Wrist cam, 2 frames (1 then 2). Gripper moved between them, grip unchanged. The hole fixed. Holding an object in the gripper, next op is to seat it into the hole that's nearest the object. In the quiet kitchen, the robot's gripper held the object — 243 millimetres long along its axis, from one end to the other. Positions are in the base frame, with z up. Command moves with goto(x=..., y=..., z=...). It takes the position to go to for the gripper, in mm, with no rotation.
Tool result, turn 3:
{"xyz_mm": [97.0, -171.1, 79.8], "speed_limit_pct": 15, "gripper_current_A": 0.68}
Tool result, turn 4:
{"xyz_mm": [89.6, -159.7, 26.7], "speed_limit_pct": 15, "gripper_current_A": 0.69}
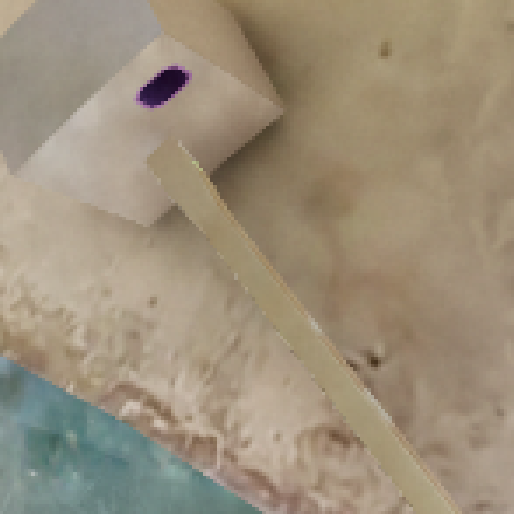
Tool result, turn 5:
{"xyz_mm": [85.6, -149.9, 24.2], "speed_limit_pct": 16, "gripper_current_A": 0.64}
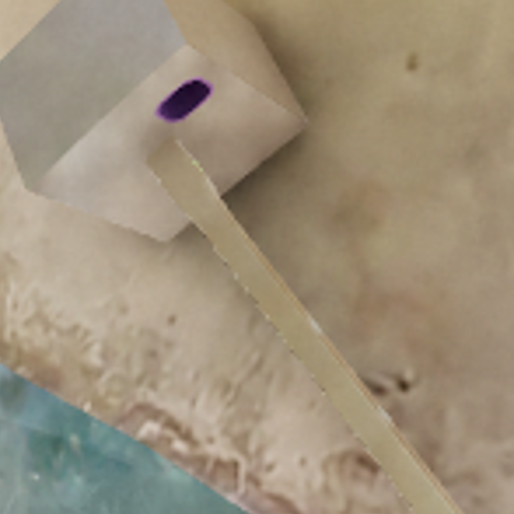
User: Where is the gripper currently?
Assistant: [85.6, -149.9, 24.2]
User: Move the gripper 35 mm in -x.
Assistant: goto(x=50.6, y=-149.9, z=24.2)
